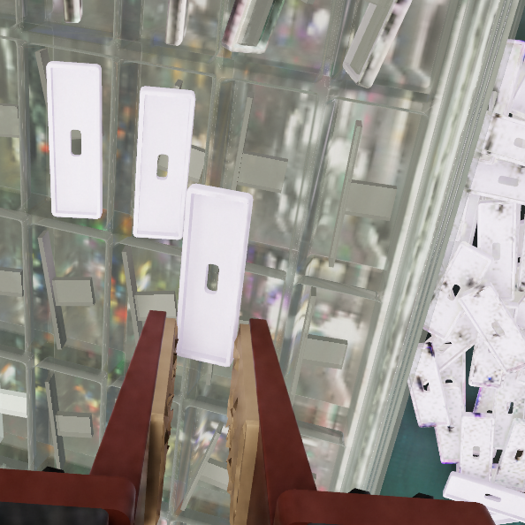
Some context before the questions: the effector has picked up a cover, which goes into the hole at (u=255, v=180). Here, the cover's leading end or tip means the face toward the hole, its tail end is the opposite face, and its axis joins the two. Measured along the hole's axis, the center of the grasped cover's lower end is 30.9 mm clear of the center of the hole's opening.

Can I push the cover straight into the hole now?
Not yet. Shift the cover 10 mm up in the image. Then slide it straight in.

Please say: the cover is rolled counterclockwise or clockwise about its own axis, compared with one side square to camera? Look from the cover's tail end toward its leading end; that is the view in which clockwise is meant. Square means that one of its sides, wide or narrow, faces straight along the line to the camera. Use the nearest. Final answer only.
Counterclockwise

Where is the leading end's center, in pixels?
[214, 276]

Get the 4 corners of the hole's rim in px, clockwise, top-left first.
[220, 78], [318, 95], [287, 272], [201, 253]

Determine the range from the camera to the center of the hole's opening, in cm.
17.0 cm

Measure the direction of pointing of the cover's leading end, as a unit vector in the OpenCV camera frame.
[0.26, -0.44, 0.86]

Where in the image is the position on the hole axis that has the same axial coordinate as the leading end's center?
[218, 230]

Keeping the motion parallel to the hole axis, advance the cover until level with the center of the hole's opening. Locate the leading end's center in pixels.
[250, 220]
